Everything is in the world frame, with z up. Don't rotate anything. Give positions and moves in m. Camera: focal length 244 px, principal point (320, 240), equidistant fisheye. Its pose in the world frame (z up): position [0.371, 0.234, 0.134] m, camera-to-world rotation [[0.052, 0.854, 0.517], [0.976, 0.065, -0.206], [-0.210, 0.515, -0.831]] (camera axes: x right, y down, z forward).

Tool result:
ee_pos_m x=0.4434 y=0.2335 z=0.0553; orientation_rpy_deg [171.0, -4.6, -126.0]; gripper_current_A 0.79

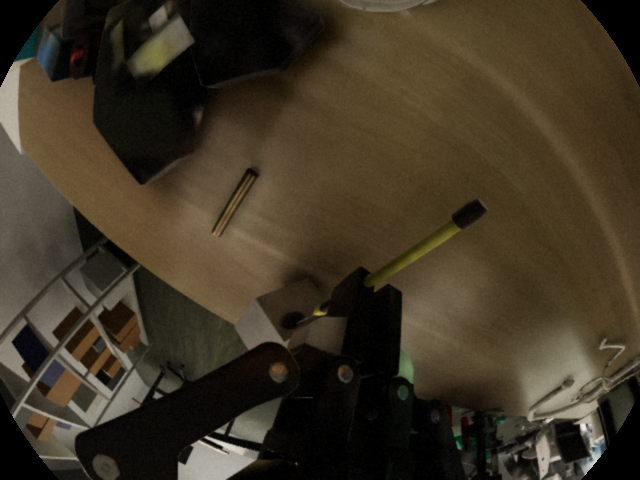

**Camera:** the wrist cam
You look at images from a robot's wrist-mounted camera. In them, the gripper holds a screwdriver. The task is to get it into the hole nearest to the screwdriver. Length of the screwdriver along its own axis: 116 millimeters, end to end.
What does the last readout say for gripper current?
0.79 A
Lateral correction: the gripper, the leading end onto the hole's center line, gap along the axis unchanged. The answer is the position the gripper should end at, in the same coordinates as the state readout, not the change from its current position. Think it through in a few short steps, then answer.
Now at x=0.4434 y=0.2335 z=0.0553
Move by x=-0.0002 y=-0.0003 z=-0.0062
x: 0.4434 - 0.0002 = 0.4432
y: 0.2335 - 0.0003 = 0.2332
z: 0.0553 - 0.0062 = 0.0491
Answer: x=0.4432 y=0.2332 z=0.0491
